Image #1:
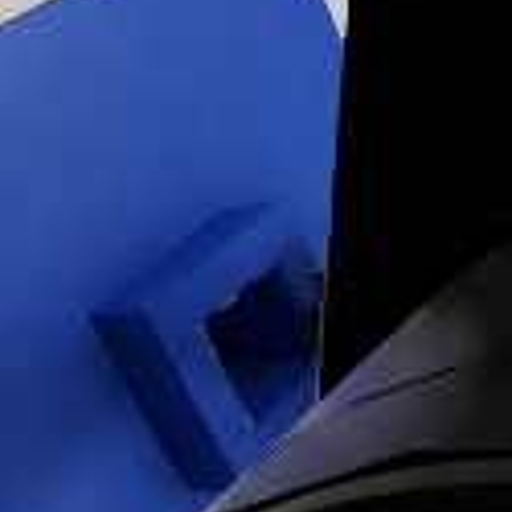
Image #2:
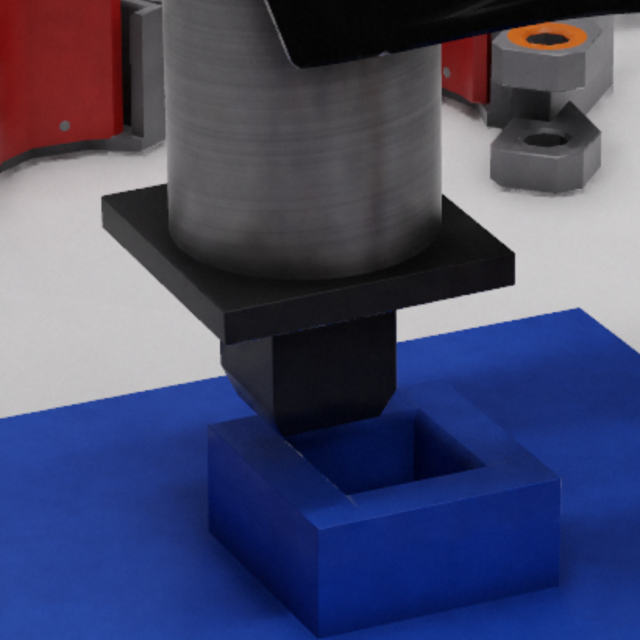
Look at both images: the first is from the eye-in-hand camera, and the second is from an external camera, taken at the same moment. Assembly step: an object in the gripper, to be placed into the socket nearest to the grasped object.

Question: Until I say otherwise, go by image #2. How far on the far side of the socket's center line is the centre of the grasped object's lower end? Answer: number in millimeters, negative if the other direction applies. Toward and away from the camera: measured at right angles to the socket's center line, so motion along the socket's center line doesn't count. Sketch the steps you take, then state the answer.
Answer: Image #2: leading end at (308, 406), socket at (382, 450)
Image #1: leading end at (335, 329), socket at (266, 343)
Let g be the gap along the axis, d the offset away from image #2's camera, and s the offset to the right in image #2
s ≈ -11.0 mm
In image #2 it looks 6.5 mm out along the axis: 0.91 g + 0.42 d = 6.5
In image #1 it looks -2.2 mm across the axis (down is positive): 0.99 d + 0.12 s = -2.2
Solving: g = 7.6 mm, d = -0.9 mm
So: -0.9

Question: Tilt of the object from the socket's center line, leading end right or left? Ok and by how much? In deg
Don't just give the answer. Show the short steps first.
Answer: Leading end at (308, 406)
50 mm back along its center line: (303, 97)
If it were straight, that would be at (308, 93)
The difference has a component of 4.9 px left
At about 6.9 px/mm, that's 4.9 / 6.9 = 0.7 mm
Its rear end leans asin(0.7 / 50) = 1° that way, so its leading end points right
So: 1 degree right

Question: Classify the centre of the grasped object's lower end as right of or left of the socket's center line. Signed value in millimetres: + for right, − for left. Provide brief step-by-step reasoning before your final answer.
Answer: Leading end at (308, 406), socket at (382, 450)
Gap along the axis ≈ 7.6 mm
Pushed straight in, it lands at (309, 453)
Its miss has a component of 73.7 px left
Scale that way ≈ 6.67 px/mm
Offset = 73.7 / 6.67 = 11.0 mm
So: -11.0

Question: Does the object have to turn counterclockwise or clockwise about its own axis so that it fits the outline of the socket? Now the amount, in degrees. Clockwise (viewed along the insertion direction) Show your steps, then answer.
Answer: Across its leading end, its midline runs from (256, 418) to (361, 395)
Matched to the socket, that would run from (256, 418) to (360, 395)
So it's rolled about 1° clockwise
So: 1 degree counterclockwise

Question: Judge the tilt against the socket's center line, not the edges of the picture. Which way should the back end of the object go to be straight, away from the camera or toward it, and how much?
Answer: Away from the camera, 2 degrees.

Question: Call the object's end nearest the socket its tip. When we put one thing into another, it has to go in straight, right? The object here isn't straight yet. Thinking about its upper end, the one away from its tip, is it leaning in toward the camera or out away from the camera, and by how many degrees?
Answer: In toward the camera, 2 degrees.

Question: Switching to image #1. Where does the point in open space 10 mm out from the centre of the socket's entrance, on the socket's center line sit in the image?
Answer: (303, 342)

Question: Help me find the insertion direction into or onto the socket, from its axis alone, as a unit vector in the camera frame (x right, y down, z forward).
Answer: [-0.79, 0.01, 0.62]

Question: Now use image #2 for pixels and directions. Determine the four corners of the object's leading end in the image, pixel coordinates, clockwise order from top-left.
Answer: (232, 395), (337, 373), (385, 418), (279, 441)

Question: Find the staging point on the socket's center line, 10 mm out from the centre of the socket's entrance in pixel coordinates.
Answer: (383, 389)

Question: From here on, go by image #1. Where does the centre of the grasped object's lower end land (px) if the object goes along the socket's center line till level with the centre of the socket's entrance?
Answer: (307, 330)
